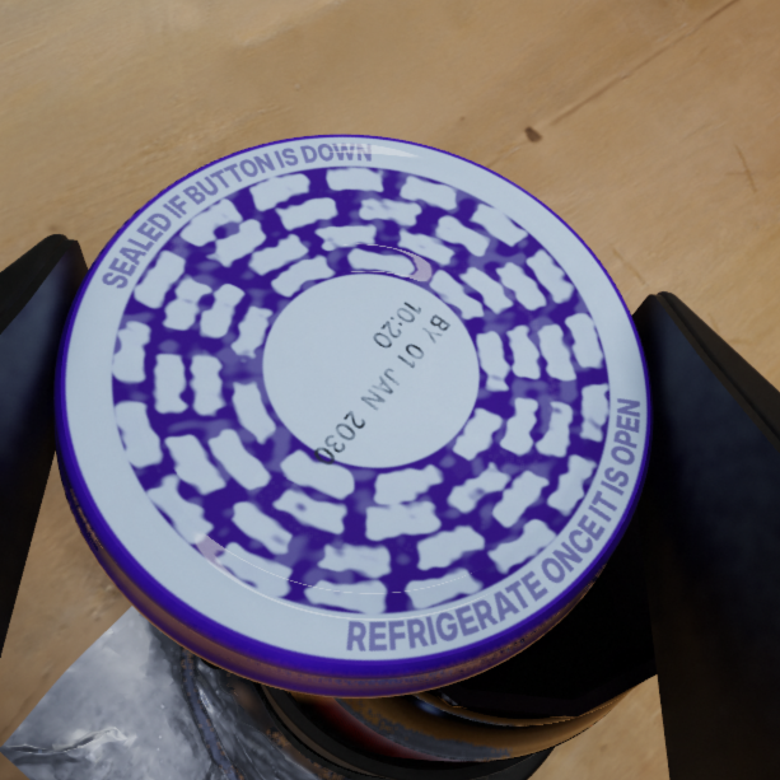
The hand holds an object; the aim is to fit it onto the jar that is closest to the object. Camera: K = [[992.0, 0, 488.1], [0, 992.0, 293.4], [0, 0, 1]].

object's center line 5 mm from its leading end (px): [371, 374]
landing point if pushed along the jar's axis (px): [346, 448]
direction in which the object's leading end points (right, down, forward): [-0.22, 0.52, 0.83]
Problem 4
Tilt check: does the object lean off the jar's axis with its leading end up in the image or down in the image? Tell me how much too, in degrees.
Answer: down, 7 degrees
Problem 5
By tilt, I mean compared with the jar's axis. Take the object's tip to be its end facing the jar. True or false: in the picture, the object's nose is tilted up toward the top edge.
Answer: False
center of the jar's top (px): [533, 487]
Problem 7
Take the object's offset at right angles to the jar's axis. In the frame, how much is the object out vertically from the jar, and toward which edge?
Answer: 4.0 mm, toward the top edge
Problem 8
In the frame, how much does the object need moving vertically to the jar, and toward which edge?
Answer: 4.0 mm, toward the bottom edge
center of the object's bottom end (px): [365, 393]
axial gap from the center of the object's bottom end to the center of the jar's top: 24.3 mm
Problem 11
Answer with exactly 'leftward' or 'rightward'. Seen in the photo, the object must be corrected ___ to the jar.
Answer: rightward
